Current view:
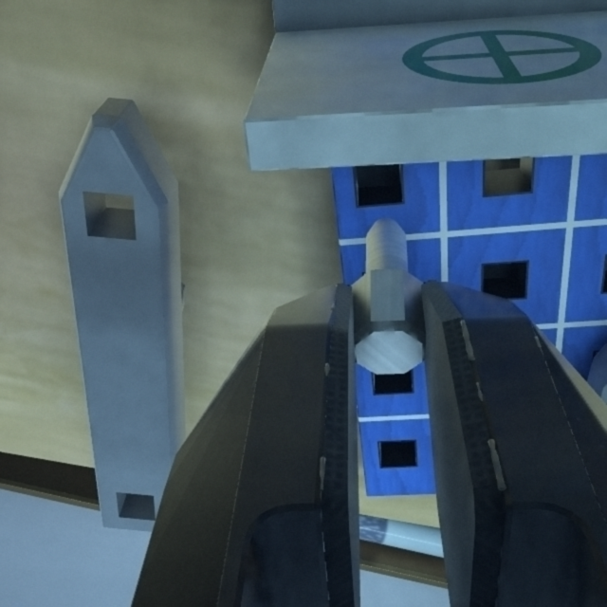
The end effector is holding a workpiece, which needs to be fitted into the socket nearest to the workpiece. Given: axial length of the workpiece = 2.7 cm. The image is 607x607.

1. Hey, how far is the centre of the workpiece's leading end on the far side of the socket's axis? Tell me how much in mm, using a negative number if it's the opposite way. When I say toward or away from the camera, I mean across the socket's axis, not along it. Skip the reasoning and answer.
2.8

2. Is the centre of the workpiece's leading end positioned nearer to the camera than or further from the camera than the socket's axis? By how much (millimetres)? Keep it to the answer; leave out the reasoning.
2.8 mm further

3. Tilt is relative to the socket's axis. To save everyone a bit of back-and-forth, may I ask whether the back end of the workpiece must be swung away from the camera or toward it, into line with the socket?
Toward

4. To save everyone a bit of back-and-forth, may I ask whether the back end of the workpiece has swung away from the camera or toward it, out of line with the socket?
Away

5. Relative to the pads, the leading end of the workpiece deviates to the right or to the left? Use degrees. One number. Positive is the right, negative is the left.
2

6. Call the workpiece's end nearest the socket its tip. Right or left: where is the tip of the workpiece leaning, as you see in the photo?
right

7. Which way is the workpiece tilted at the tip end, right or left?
Right

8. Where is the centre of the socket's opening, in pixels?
(378, 183)

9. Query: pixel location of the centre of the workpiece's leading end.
(385, 227)

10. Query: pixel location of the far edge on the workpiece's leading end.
(386, 239)

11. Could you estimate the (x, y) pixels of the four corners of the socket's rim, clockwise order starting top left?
(354, 164), (400, 160), (402, 202), (357, 206)

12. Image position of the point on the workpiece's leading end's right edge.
(401, 226)

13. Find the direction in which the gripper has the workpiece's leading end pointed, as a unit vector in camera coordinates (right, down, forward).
[0.06, -0.72, 0.70]

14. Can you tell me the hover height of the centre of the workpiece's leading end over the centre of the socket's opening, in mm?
10.8

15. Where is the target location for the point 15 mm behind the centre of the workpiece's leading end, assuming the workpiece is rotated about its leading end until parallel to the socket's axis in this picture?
(389, 275)

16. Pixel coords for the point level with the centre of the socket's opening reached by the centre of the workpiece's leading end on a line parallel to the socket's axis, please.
(383, 198)
